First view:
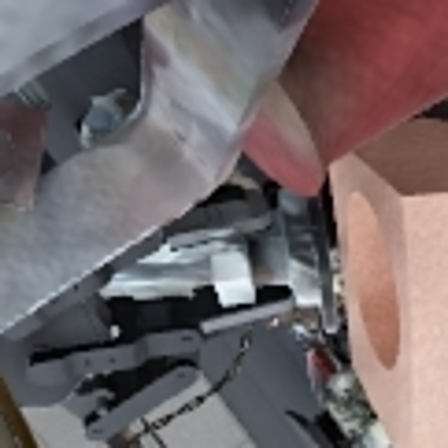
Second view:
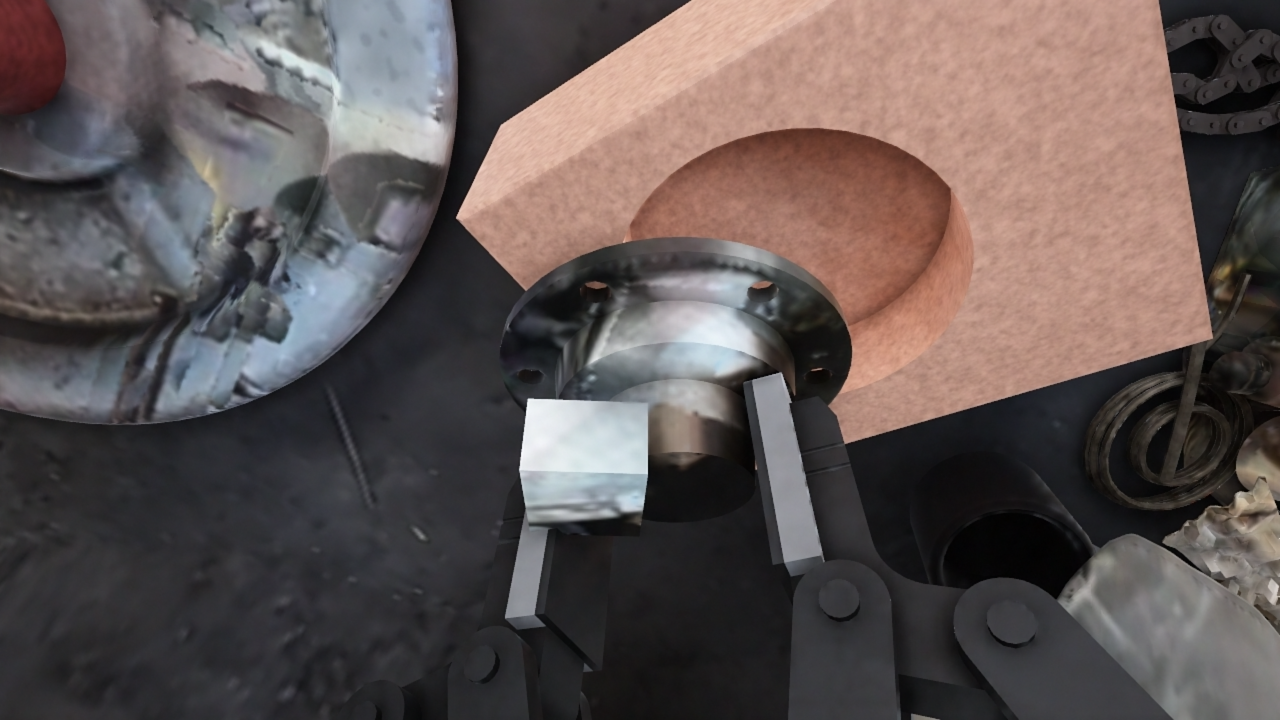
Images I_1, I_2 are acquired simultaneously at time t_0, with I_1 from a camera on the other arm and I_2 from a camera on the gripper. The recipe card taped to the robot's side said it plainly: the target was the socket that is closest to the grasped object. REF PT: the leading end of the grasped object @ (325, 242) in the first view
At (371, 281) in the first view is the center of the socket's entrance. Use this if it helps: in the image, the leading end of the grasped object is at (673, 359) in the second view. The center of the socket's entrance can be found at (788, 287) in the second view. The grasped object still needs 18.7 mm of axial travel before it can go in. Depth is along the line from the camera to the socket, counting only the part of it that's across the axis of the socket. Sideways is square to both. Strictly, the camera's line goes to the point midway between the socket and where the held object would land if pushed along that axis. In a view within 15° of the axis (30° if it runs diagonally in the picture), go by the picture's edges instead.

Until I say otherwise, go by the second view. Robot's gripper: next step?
Swing the grasped object's rear end 5° left and 8° towards the camera, pivoting on its leading end. Move the grasped object 24 mm right and 4 mm towards the camera. Then slide it straight in.
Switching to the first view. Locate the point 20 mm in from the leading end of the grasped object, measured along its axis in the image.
(272, 248)
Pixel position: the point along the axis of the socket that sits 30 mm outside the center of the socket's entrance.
(299, 290)
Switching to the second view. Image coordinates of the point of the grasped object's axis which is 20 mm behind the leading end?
(676, 444)
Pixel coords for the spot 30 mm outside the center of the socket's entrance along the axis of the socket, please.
(796, 391)
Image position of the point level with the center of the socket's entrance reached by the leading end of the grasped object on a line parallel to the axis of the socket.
(679, 300)
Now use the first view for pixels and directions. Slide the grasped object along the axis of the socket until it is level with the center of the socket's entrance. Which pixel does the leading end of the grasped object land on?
(373, 236)
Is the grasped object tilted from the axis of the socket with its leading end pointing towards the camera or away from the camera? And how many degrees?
8° towards
